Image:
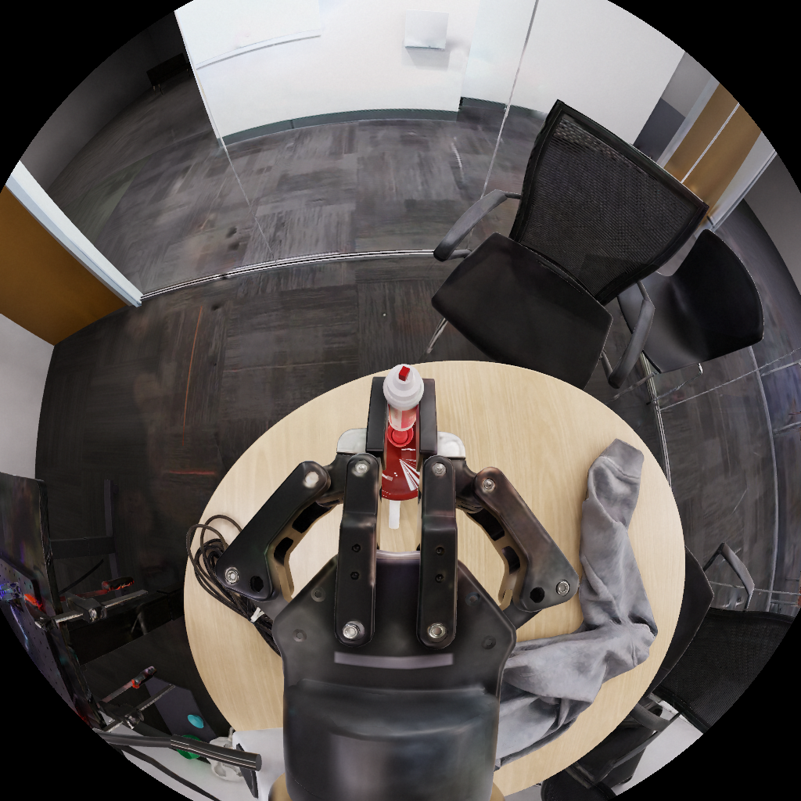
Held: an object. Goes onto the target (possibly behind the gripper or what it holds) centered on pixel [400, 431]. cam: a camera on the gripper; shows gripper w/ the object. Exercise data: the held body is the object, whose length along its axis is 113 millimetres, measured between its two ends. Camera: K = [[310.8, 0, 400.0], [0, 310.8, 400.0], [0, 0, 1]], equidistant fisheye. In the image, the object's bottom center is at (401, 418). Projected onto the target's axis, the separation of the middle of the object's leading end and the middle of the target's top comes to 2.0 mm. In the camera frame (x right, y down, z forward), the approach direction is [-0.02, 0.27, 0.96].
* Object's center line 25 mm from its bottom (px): (402, 412)
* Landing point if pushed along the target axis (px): (401, 418)
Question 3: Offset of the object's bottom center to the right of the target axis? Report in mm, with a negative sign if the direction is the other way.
1
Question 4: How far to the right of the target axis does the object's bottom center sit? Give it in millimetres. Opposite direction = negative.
1
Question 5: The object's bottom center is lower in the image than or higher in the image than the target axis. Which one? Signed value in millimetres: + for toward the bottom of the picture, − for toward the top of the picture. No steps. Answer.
-9
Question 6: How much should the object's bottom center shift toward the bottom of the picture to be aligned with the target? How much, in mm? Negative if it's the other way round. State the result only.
9
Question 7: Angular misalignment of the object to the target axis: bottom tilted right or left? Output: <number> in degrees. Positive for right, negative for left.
1
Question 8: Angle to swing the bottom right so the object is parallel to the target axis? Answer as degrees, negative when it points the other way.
-1
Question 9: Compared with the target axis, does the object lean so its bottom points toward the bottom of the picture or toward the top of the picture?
Up
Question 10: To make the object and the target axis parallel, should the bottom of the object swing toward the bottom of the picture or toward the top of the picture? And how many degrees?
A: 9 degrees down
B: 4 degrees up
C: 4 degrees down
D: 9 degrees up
C
